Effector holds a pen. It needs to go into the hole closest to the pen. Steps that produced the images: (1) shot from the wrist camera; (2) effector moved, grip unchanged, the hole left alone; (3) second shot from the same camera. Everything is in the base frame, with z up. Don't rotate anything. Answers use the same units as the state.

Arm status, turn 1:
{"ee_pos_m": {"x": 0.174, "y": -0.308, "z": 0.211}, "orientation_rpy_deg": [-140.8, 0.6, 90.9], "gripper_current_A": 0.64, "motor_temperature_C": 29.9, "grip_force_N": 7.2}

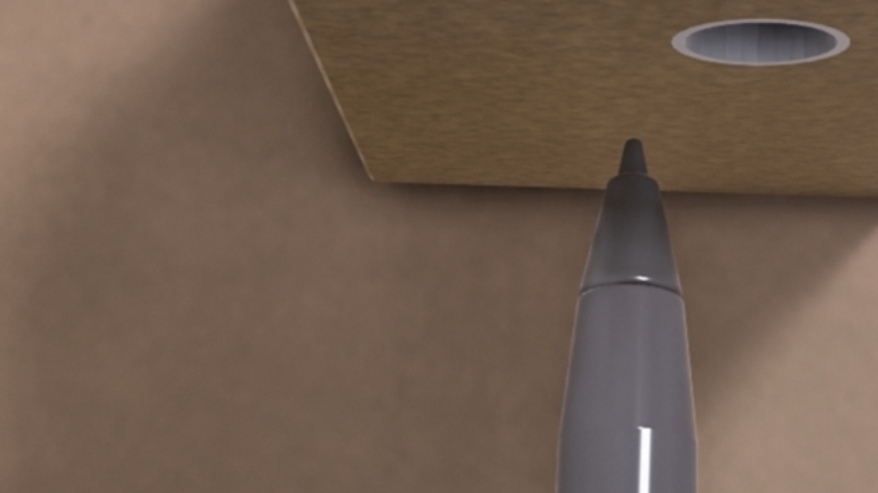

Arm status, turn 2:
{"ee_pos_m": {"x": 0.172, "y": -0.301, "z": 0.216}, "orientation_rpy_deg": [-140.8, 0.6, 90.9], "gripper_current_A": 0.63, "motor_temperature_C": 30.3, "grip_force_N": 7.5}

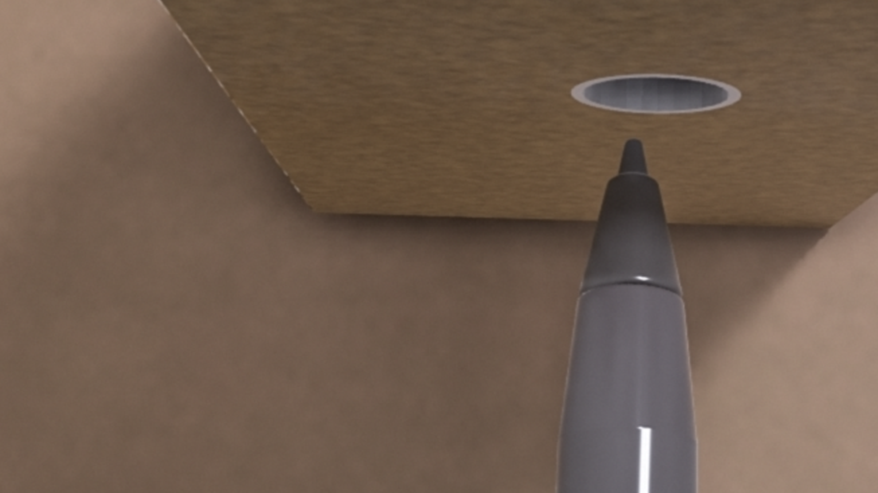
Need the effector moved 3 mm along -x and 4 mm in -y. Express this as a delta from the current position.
{"x": -0.003, "y": -0.004, "z": 0.000}

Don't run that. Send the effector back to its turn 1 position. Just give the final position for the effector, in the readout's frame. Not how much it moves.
{"x": 0.174, "y": -0.308, "z": 0.211}
